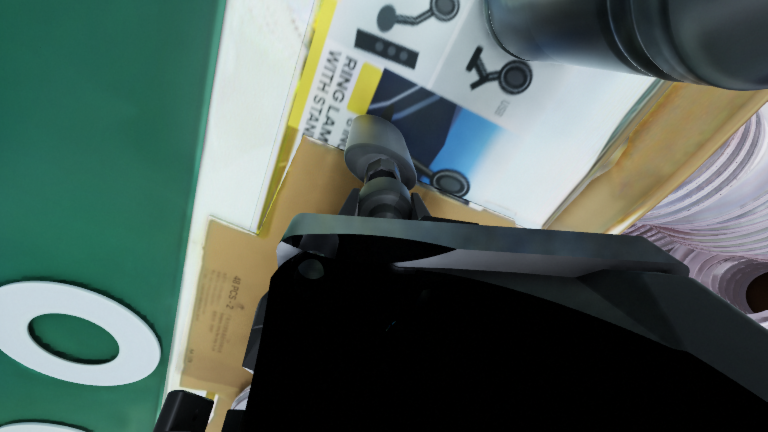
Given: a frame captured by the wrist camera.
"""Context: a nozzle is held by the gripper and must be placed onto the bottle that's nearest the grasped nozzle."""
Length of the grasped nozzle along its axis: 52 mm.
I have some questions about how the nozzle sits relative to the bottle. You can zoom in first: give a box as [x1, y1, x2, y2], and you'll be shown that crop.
[320, 110, 430, 220]
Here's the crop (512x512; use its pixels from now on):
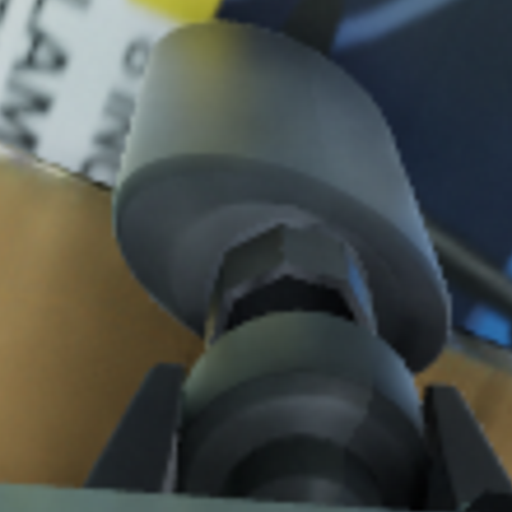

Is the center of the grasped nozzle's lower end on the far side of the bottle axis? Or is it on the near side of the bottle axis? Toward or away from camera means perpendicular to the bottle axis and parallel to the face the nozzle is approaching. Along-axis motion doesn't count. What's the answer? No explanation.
Near side

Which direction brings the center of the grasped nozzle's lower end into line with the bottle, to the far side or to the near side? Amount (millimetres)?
Far side, 1.5 mm
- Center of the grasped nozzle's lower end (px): (299, 422)
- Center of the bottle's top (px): (291, 344)
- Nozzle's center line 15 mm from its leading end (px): (301, 492)
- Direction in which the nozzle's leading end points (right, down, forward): [-0.01, -0.51, 0.86]
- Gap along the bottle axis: 23.5 mm
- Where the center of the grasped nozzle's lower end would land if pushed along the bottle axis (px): (292, 332)
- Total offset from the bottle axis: 1.5 mm
